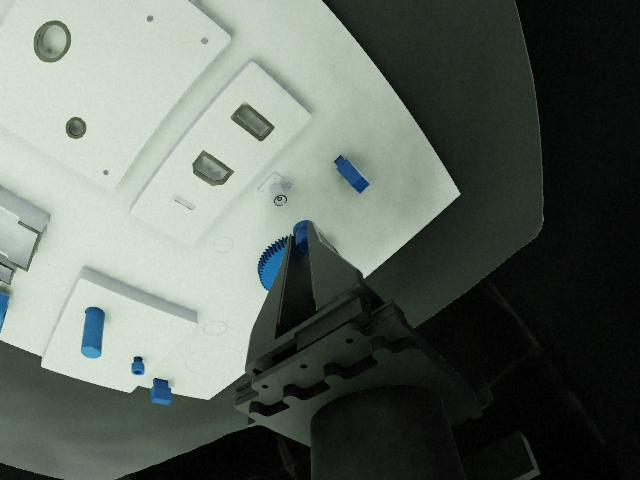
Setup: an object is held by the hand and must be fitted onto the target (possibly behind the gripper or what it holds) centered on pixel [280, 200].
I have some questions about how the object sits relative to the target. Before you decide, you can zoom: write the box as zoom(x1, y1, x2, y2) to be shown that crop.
zoom(230, 170, 330, 270)
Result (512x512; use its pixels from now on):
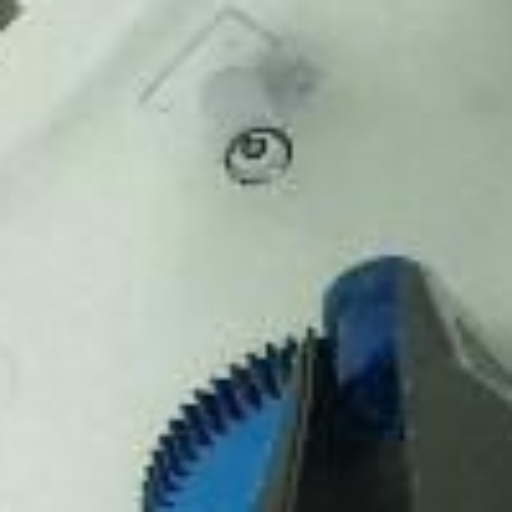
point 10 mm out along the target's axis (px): (279, 204)
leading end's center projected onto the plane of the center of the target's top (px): (336, 208)
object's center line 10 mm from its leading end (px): (396, 358)
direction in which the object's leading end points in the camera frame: [-0.20, -0.65, 0.73]
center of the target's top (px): (259, 158)
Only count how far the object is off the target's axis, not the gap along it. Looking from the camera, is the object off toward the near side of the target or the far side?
Far side
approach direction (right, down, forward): [-0.33, -0.63, 0.70]
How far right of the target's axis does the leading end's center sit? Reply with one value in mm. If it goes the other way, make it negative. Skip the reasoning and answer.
6.1
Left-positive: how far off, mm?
-6.1 mm
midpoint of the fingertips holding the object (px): (395, 334)
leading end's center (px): (382, 303)
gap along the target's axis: 19.5 mm
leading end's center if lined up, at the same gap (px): (300, 252)
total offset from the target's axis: 13.7 mm
